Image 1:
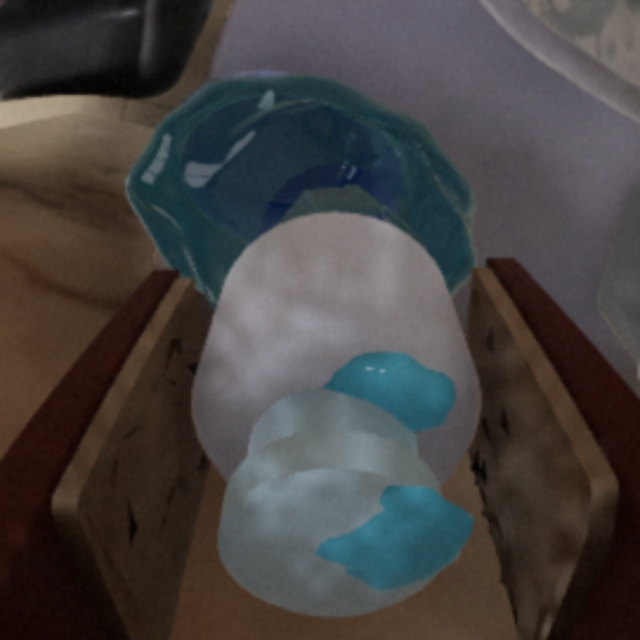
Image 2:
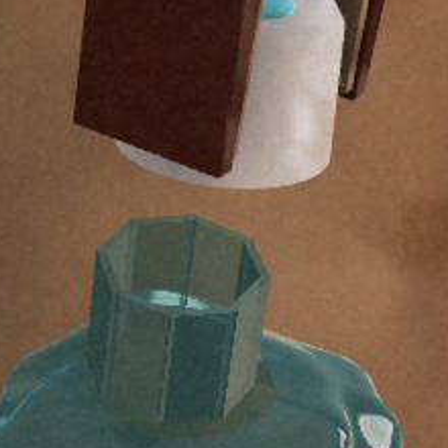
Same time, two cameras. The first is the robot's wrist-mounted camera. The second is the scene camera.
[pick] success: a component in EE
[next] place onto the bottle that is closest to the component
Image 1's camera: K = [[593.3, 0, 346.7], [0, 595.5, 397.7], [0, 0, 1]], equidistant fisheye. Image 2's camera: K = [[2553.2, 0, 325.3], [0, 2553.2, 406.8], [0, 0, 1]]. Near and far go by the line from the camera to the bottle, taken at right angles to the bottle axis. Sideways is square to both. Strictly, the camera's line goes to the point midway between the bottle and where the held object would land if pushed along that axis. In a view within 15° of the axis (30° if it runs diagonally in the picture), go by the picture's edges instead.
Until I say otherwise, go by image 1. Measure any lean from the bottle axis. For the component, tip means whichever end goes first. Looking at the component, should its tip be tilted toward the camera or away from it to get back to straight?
away
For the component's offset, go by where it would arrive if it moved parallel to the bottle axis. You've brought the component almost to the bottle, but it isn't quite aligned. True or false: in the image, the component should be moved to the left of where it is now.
False
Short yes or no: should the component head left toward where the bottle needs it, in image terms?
No
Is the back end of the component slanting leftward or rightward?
It slants leftward.
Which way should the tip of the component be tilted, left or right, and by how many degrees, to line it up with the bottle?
Left, 12 degrees
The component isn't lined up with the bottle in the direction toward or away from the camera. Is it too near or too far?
Too near
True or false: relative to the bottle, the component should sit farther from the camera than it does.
True
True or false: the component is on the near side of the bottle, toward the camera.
True
